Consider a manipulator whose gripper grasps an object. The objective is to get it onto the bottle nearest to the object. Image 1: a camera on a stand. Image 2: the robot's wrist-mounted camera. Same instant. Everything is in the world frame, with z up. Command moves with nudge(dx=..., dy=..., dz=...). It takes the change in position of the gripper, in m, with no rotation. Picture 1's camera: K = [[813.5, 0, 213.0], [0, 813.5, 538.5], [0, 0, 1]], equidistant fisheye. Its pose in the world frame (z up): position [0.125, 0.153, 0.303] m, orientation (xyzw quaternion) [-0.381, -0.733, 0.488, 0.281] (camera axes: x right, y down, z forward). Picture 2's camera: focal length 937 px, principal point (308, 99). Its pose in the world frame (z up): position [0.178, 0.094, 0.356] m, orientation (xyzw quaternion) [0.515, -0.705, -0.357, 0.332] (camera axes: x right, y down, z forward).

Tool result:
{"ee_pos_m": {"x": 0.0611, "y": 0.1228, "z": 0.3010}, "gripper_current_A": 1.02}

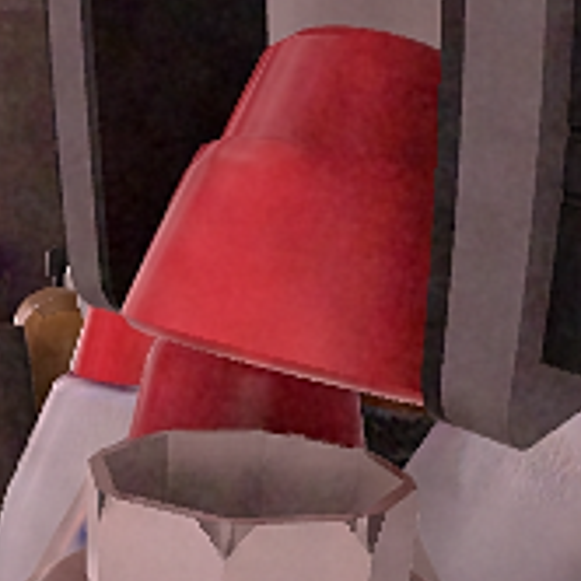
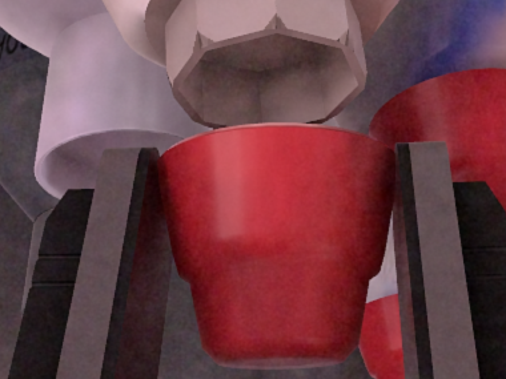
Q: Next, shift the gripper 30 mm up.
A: nudge(dx=0.0000, dy=0.0000, dz=0.0300)
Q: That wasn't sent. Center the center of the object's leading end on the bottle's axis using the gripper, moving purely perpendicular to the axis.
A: nudge(dx=0.0075, dy=-0.0017, dz=0.0000)
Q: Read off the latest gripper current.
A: 1.02 A
